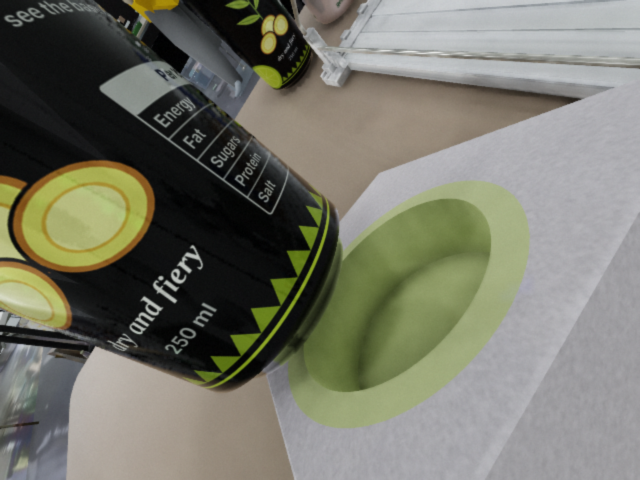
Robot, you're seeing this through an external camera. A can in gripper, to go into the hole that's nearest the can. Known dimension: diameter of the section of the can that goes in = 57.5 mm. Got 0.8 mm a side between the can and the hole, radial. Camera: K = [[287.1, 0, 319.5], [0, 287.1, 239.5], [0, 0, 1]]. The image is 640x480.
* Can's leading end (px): (287,295)
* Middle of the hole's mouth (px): (378,280)
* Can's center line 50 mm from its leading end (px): (111,187)
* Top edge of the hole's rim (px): (444,198)
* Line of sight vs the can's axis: 65°
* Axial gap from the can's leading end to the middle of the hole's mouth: 13 mm
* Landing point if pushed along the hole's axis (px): (319,321)
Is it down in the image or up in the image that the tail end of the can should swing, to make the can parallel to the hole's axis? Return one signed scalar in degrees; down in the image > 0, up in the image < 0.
-5
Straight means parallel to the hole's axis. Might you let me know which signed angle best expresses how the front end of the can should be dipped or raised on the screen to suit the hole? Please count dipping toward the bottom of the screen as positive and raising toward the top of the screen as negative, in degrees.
+5°
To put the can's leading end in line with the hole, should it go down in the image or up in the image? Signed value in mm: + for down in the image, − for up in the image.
-20
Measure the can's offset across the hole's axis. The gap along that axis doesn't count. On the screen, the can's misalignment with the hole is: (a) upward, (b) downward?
(b) downward
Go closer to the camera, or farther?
Closer.
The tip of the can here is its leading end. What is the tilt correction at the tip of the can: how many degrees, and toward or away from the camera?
8° toward the camera
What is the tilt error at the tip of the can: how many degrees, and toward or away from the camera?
8° away from the camera
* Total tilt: 10°
